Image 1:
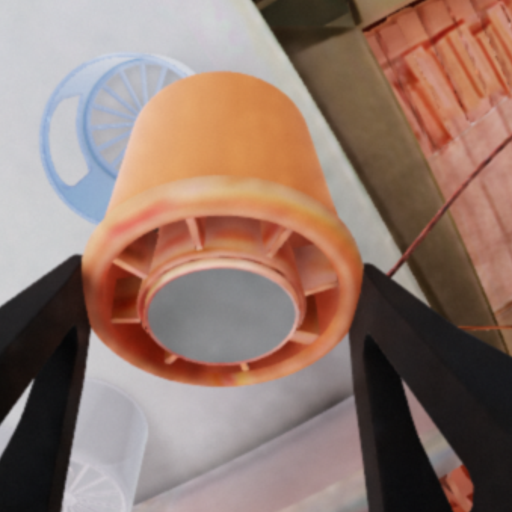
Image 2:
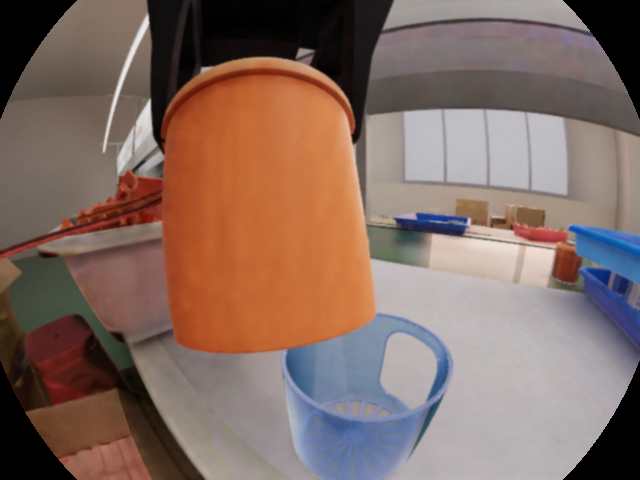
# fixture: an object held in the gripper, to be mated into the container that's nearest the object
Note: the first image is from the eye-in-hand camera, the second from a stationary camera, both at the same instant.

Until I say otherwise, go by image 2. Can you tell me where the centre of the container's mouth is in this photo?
[368, 351]
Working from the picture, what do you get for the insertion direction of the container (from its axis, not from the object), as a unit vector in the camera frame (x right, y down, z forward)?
[0.00, 0.98, 0.20]
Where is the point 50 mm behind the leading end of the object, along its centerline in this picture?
[258, 147]
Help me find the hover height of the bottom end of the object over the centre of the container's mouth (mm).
17.1 mm
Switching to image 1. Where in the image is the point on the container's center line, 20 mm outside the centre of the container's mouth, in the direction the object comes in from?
[114, 155]
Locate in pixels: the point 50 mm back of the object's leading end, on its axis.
[221, 287]
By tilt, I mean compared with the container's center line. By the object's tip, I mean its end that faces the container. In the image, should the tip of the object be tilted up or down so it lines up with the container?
down
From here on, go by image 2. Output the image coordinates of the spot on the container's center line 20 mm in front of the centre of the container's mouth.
[375, 297]
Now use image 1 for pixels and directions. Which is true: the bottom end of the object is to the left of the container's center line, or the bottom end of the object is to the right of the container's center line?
right
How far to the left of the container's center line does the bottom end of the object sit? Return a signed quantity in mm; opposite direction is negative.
-28.8
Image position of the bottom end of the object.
[220, 152]
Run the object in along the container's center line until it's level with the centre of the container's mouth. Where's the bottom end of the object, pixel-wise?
[220, 142]
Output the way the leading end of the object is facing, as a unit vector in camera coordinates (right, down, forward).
[0.00, -0.53, 0.85]
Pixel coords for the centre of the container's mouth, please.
[126, 144]
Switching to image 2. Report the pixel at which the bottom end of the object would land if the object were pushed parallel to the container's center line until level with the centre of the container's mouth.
[280, 374]
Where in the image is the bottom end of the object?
[275, 326]
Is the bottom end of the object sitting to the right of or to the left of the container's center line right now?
left
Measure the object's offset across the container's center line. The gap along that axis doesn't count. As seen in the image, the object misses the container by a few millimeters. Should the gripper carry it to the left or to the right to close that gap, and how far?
To the right, 26.2 mm
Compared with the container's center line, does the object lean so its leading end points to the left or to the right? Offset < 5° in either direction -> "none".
right
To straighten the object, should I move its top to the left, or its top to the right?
Top to the right
